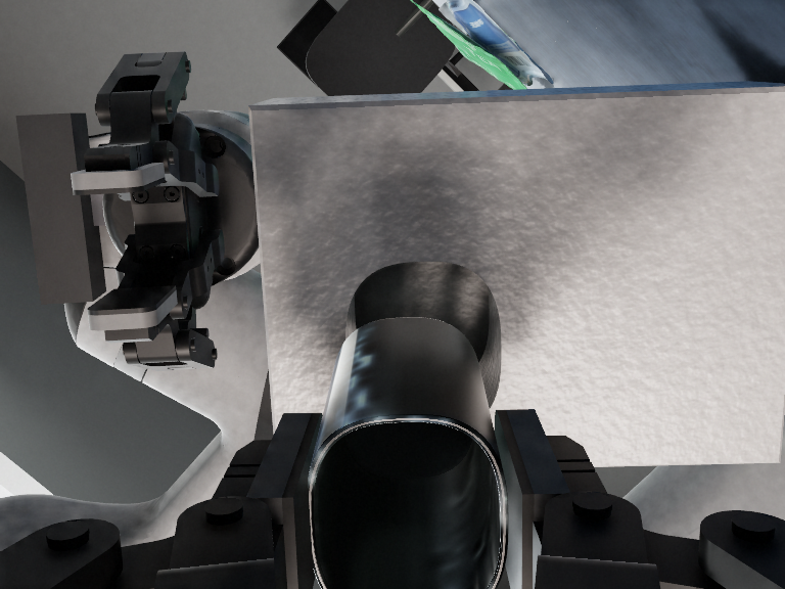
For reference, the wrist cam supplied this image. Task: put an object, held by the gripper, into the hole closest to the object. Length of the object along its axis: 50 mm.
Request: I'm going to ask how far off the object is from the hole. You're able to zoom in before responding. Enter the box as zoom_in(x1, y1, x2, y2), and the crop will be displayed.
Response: zoom_in(220, 179, 630, 589)
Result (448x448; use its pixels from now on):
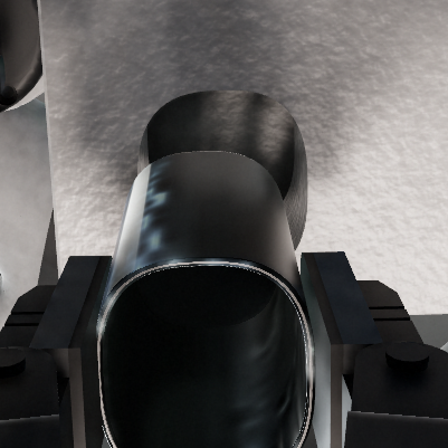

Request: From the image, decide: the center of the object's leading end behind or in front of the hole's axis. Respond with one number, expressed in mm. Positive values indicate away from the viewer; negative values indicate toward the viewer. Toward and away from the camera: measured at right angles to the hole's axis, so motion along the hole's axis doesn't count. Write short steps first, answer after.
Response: Leading end at (205, 240), hole at (222, 188)
Gap along the axis ≈ 2.2 mm
Pushed straight in, it lands at (205, 236)
Its miss has a component of 48.1 px away from the viewer
Scale that way ≈ 4.86 px/mm
Offset = 48.1 / 4.86 = 9.9 mm
Final answer: +9.9

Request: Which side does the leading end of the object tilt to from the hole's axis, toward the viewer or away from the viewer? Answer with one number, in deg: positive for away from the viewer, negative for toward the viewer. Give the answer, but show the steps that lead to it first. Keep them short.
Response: If it were straight, the object would be seen about 22° from end-on
It's seen about 23° from end-on
Its rear end leans 23 - 22 = 1° away from the viewer, so its leading end points toward the viewer
Final answer: -1
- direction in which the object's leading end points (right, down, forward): [0.02, -0.28, 0.96]
